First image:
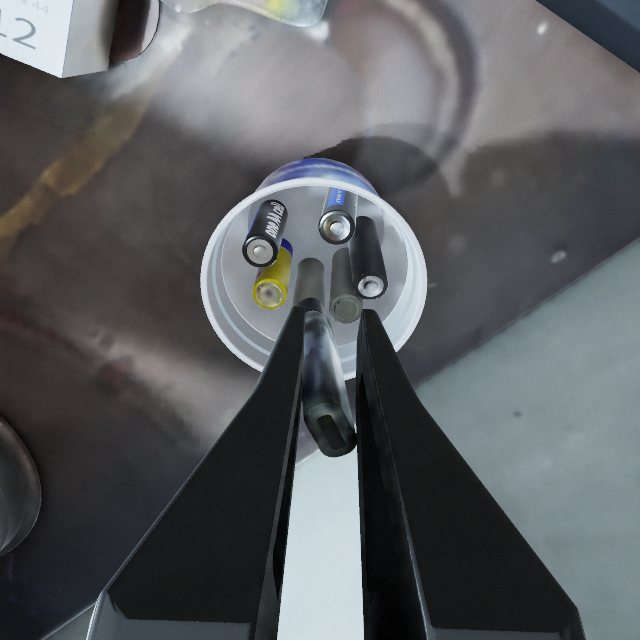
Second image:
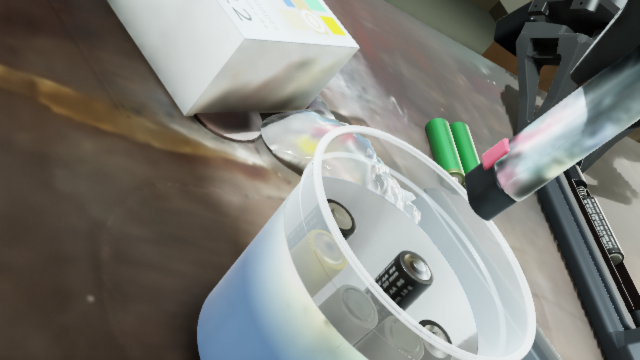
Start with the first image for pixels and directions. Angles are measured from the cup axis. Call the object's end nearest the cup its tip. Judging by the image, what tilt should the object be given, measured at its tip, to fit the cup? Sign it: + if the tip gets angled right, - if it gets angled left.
5°
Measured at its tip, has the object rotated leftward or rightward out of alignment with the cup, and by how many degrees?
Leftward, 5°
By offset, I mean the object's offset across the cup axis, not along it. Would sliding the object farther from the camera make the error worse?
Yes
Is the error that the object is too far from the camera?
Yes
